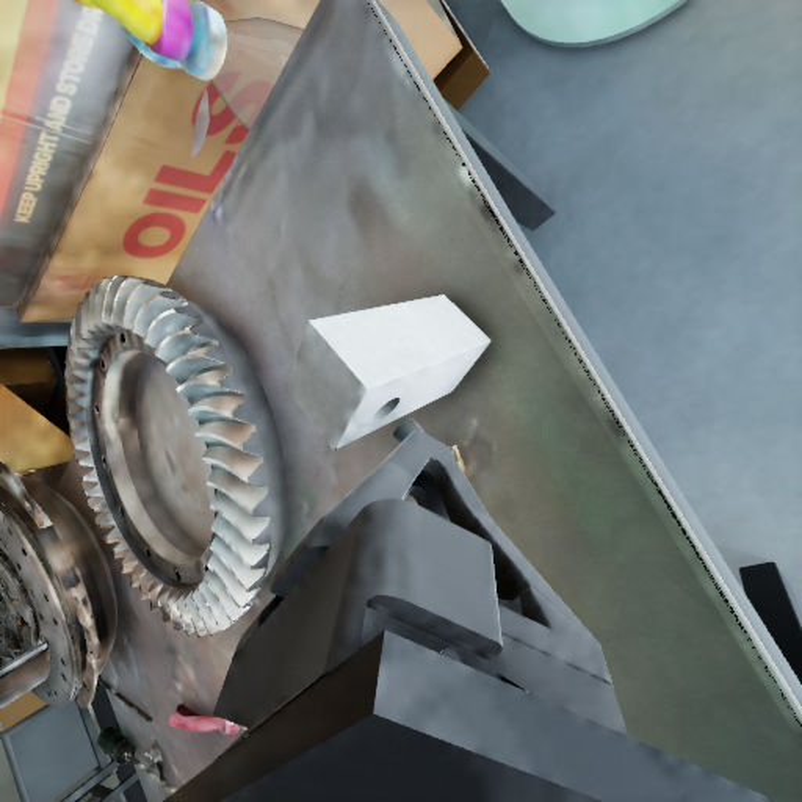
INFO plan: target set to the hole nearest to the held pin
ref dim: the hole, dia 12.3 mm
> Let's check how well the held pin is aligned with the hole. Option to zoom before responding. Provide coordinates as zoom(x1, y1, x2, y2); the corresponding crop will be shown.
zoom(290, 320, 450, 480)
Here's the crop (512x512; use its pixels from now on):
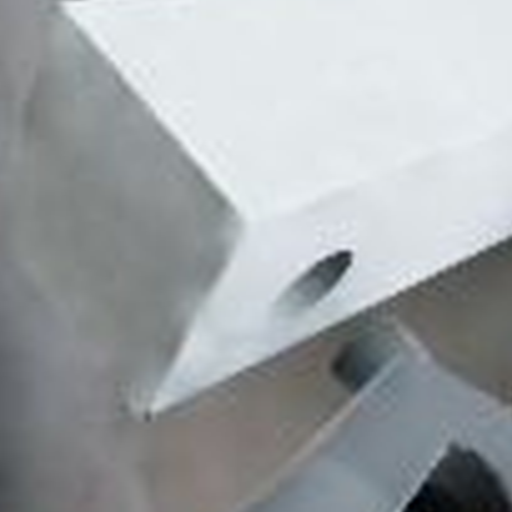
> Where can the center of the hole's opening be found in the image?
(309, 288)
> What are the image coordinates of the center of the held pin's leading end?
(360, 342)
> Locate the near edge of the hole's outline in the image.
(298, 275)
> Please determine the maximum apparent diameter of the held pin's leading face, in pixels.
84
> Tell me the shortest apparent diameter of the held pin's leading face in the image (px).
21
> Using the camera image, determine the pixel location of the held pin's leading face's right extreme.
(392, 314)
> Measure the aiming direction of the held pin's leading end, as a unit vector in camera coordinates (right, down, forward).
[-0.64, -0.71, 0.30]
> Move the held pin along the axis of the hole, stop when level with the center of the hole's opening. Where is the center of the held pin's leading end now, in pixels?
(328, 305)
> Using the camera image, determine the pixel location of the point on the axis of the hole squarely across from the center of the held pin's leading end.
(343, 328)
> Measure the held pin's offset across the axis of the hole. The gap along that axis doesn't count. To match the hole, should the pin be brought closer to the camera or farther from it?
Closer
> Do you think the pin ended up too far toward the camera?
No
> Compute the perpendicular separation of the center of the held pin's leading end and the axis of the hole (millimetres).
10
